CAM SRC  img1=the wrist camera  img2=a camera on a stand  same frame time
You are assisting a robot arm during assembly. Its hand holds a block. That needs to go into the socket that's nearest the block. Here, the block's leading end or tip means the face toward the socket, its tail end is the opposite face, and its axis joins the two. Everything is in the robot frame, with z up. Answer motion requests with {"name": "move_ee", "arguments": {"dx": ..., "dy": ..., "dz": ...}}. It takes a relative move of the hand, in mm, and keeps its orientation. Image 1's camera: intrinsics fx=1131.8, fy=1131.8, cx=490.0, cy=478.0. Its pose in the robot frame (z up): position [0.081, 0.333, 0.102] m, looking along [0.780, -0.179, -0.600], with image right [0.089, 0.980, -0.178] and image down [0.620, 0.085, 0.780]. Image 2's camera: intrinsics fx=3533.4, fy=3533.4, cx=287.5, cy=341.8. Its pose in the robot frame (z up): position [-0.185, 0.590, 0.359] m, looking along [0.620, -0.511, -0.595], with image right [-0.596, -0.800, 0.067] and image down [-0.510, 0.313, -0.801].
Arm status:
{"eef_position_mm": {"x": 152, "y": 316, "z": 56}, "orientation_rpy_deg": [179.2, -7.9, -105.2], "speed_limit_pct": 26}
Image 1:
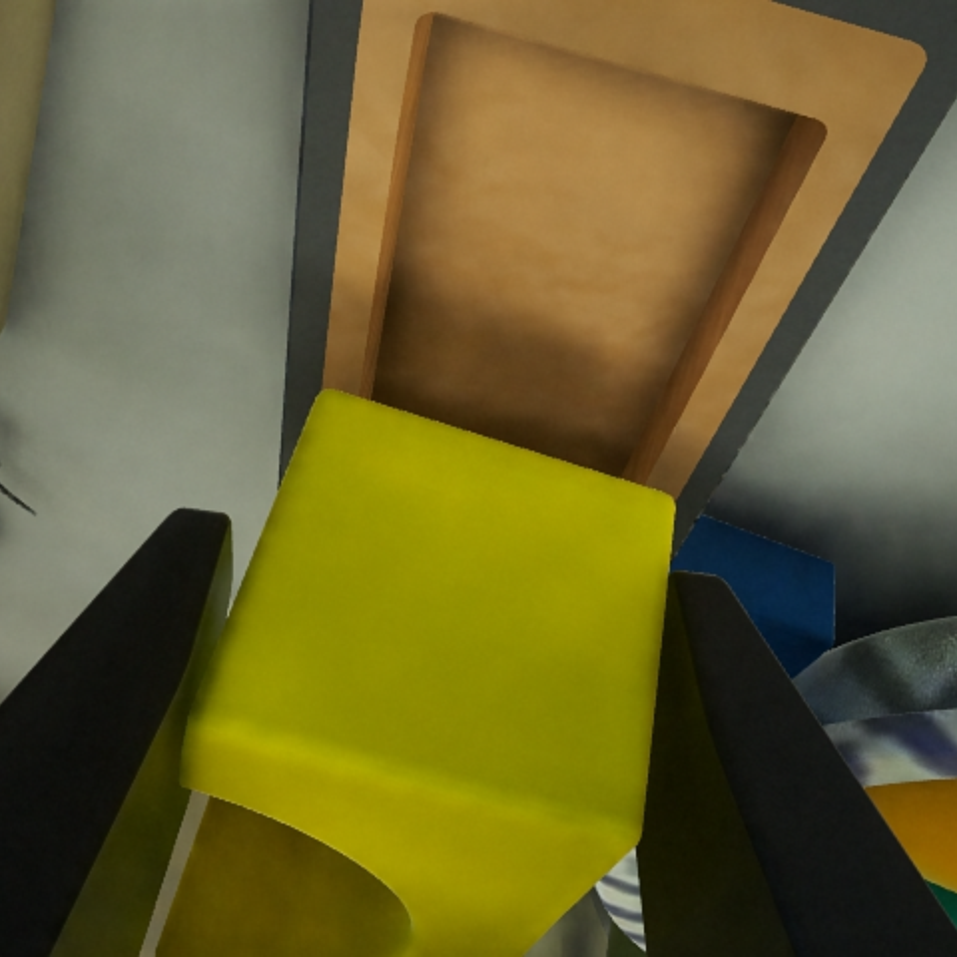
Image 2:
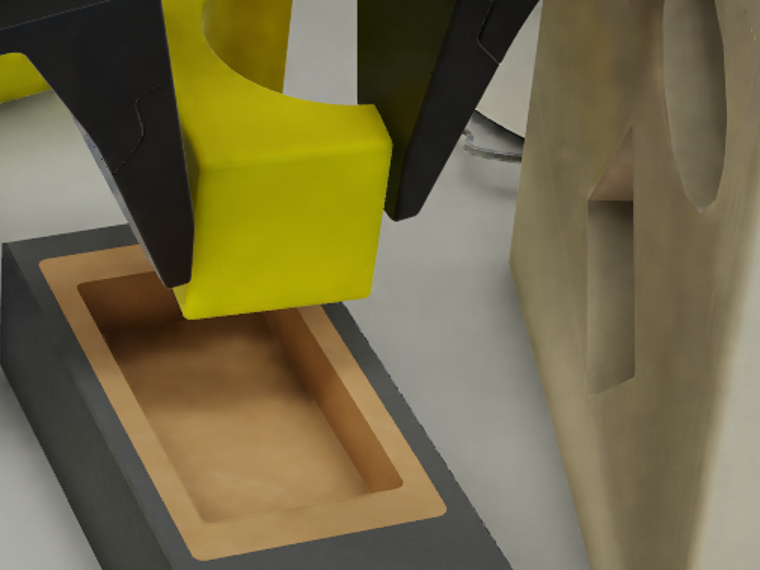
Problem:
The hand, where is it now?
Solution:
{"x": 152, "y": 316, "z": 56}
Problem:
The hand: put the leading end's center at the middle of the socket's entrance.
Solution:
{"name": "move_ee", "arguments": {"dx": -17, "dy": 9, "dz": -23}}
